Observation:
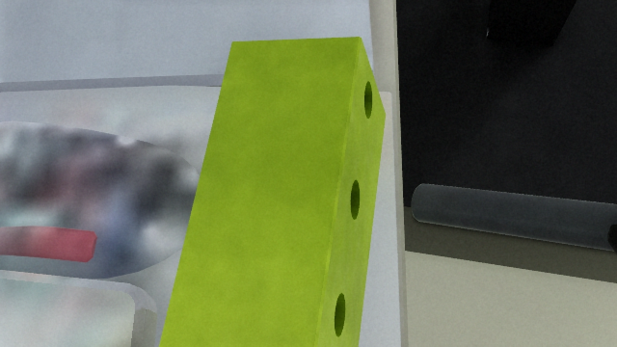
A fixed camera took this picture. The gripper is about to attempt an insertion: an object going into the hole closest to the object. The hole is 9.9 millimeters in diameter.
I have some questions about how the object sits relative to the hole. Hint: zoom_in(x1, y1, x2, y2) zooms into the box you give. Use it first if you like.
zoom_in(330, 60, 580, 310)
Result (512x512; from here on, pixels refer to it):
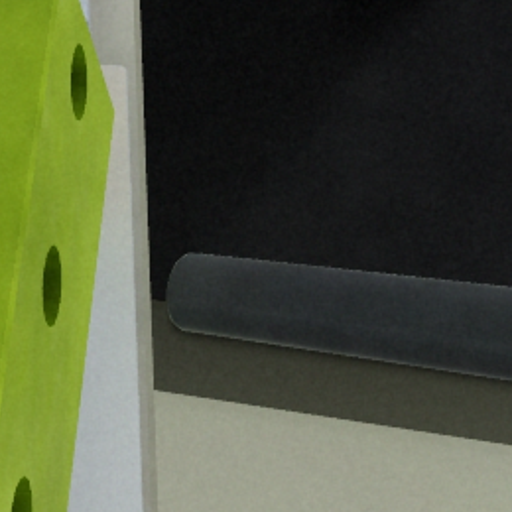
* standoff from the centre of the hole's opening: 15.6 mm
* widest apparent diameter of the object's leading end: 78 px
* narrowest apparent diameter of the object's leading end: 40 px
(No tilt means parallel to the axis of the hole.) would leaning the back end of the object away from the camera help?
yes
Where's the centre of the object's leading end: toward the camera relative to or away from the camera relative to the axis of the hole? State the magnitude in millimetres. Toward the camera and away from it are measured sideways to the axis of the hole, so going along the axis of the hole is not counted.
away, 0.2 mm
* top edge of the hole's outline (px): (53, 244)
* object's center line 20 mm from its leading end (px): (348, 312)
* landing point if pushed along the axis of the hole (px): (52, 285)
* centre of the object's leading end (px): (184, 290)
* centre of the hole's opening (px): (52, 286)
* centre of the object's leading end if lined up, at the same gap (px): (183, 291)
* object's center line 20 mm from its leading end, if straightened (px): (364, 298)
